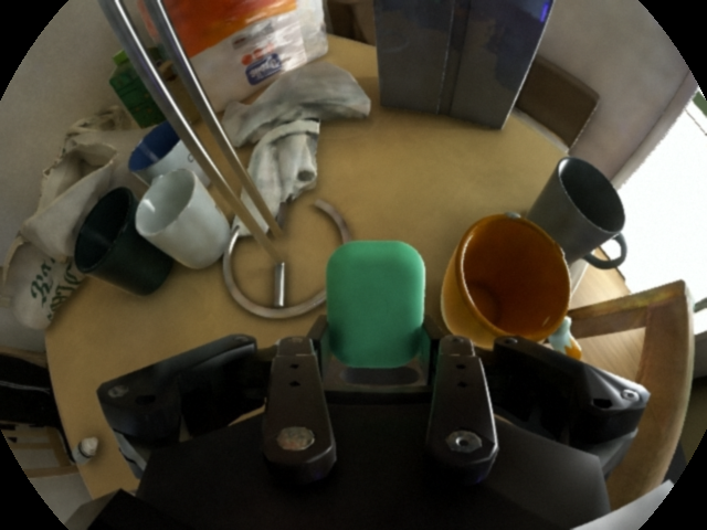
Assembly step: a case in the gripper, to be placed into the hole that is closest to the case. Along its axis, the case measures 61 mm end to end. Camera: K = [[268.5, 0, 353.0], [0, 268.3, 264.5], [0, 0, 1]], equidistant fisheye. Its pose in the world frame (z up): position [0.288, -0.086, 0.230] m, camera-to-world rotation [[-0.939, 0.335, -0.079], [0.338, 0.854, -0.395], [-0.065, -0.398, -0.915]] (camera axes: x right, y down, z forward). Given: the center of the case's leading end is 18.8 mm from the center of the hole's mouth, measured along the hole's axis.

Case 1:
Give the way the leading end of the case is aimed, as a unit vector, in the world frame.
[0.32, 0.81, -0.50]
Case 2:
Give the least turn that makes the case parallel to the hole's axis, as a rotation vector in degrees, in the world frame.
[2, -1, 0]
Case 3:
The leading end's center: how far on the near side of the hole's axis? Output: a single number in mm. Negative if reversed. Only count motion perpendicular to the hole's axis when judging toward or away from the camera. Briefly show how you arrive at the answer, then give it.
Leading end at [374, 365], hole at [379, 375]
Gap along the axis ≈ 18.8 mm
Pushed straight in, it lands at [373, 396]
Its miss has a component of 21.8 px to the near side
Scale that way ≈ 0.85 px/mm
Offset = 21.8 / 0.85 = 25.6 mm
Answer: 25.6
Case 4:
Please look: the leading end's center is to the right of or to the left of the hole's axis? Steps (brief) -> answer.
Leading end at [374, 365], hole at [379, 375]
Gap along the axis ≈ 18.8 mm
Pushed straight in, it lands at [373, 396]
Its miss has a component of 5.8 px left
Scale that way ≈ 1.79 px/mm
Offset = 5.8 / 1.79 = 3.2 mm
Answer: left
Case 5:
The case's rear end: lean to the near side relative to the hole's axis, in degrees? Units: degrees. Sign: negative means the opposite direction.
3
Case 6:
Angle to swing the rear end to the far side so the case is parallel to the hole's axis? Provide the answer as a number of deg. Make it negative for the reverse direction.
3
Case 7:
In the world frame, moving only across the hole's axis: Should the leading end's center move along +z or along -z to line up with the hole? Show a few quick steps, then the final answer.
Move right ≈ 3.2 mm, along [-0.92, 0.38, 0.02]
Move to the far side ≈ 25.7 mm, along [-0.19, -0.42, -0.89]
z: 3.2 × 0.02 + 25.7 × -0.89 = -22.8 mm
Answer: -z
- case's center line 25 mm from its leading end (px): [375, 317]
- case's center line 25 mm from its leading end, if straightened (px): [375, 316]
